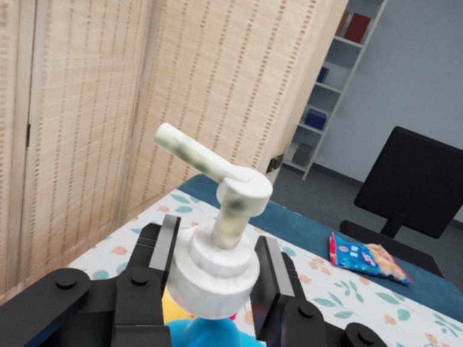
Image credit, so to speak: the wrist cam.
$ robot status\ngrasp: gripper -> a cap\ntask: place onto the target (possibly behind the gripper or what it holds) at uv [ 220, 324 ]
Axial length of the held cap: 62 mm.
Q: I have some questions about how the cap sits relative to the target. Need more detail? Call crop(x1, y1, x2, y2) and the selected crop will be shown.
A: crop(60, 117, 290, 347)
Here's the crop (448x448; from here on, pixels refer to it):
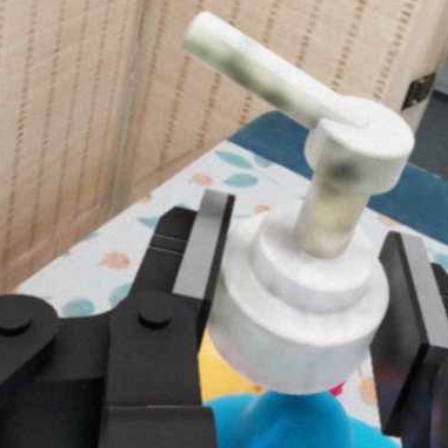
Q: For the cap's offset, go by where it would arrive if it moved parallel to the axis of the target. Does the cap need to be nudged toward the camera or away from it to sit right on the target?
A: Away from it
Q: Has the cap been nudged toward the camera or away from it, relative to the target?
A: Toward it
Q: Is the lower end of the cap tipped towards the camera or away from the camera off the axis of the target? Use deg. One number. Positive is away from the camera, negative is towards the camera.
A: 7
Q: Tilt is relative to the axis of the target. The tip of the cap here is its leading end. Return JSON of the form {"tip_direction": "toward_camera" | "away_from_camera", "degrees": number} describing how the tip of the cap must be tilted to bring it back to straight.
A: {"tip_direction": "toward_camera", "degrees": 7}
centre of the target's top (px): (313, 403)
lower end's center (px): (286, 320)
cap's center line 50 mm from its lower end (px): (362, 136)
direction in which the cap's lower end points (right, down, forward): [-0.31, 0.82, 0.49]
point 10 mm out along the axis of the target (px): (325, 375)
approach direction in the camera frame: [-0.31, 0.87, 0.38]
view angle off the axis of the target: 44°
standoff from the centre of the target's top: 33.0 mm
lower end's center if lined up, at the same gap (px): (355, 306)
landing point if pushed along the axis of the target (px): (246, 424)
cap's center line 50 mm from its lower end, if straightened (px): (362, 121)
